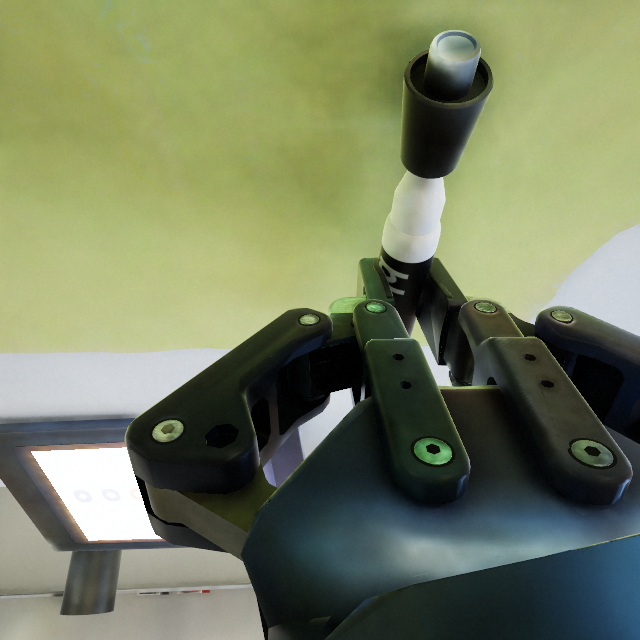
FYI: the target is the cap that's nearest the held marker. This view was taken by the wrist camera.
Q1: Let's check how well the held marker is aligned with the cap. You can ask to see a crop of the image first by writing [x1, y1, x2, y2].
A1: [280, 70, 500, 290]
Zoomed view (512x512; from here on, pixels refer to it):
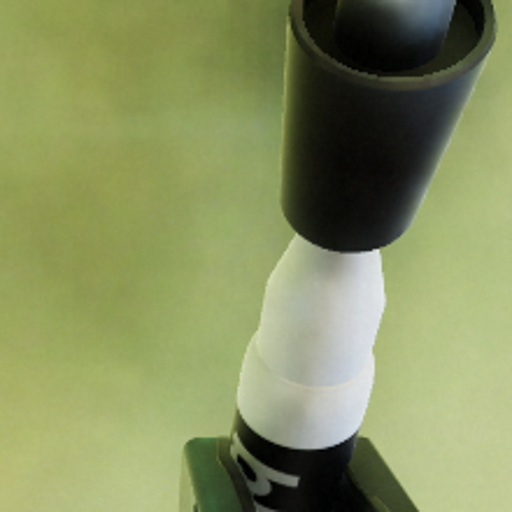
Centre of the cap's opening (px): (347, 199)
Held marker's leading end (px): (341, 224)
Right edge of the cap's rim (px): (413, 212)
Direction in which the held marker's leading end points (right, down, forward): [0.01, -0.58, -0.82]
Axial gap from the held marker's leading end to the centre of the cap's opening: 0.37 cm
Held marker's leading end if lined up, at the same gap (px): (341, 223)
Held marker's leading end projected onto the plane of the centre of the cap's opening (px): (347, 200)

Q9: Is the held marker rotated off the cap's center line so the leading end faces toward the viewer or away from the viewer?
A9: Away

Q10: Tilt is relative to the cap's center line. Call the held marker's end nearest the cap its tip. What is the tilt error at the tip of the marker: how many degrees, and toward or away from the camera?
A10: 11° away from the camera

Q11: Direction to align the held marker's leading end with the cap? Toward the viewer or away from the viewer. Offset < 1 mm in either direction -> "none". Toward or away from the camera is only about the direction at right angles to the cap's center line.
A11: none
